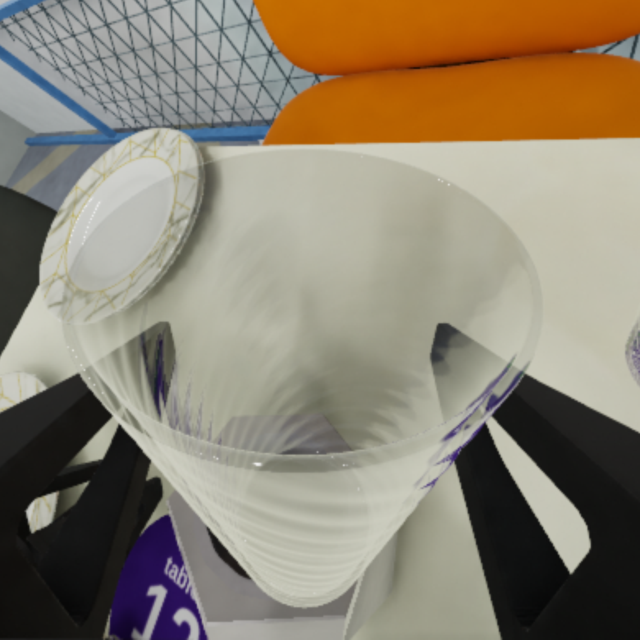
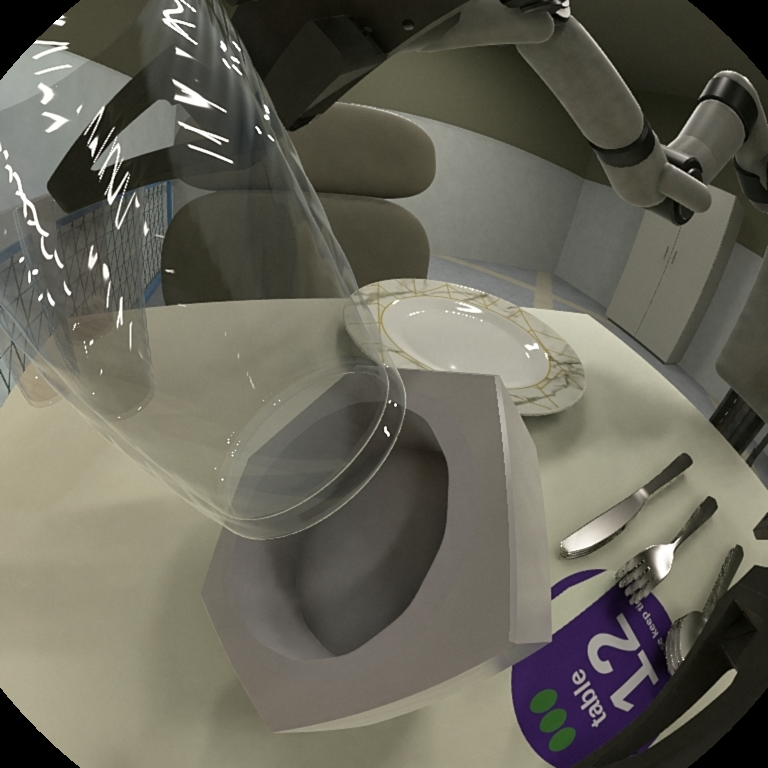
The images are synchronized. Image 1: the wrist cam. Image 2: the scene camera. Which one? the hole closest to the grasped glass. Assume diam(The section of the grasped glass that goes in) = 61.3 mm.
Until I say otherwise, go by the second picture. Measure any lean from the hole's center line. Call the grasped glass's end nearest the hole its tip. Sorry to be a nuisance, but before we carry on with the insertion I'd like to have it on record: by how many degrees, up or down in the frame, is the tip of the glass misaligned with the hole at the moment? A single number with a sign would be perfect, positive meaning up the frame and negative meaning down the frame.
-9°
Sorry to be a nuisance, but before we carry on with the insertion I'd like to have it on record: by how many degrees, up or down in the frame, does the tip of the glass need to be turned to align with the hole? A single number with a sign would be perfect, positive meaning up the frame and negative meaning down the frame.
+9°
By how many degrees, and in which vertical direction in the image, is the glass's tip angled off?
9° down
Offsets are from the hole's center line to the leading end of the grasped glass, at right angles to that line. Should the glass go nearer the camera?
Yes
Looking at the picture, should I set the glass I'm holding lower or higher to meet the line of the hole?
lower
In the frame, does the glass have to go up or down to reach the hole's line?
It has to go down in the frame.
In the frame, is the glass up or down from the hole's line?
It's up from the line in the frame.
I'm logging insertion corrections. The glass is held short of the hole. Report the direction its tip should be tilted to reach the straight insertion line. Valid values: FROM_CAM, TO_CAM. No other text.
TO_CAM
